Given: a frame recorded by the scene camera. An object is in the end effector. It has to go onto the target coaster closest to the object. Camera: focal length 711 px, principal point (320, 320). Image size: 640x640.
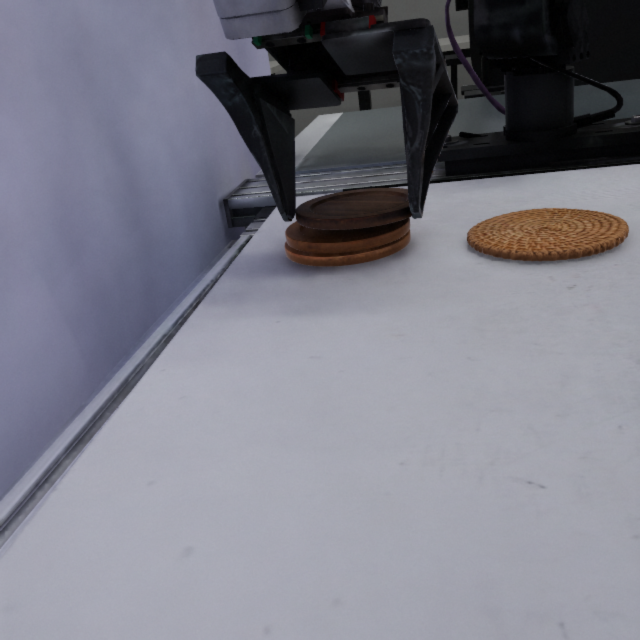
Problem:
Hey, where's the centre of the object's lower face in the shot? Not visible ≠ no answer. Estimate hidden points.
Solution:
(359, 212)
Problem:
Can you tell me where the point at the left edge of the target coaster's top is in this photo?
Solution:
(283, 231)
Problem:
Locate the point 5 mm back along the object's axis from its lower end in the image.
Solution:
(358, 205)
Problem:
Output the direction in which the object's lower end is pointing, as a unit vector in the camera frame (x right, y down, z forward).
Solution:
[0.12, 0.92, 0.37]
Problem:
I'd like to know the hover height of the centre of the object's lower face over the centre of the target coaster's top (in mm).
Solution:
8 mm
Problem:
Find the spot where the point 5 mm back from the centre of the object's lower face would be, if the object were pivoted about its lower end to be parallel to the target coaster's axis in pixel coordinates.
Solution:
(358, 205)
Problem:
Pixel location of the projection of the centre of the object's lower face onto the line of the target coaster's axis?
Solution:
(345, 212)
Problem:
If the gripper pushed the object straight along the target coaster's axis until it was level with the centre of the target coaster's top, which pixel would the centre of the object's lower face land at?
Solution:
(360, 223)
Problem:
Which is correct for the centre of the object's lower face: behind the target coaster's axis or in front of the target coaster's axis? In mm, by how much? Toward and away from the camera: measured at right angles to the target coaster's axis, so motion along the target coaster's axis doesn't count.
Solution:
Can't tell exactly from this view: probably between 12 mm in front and 0 mm. I'd look again from closer, or from another side.
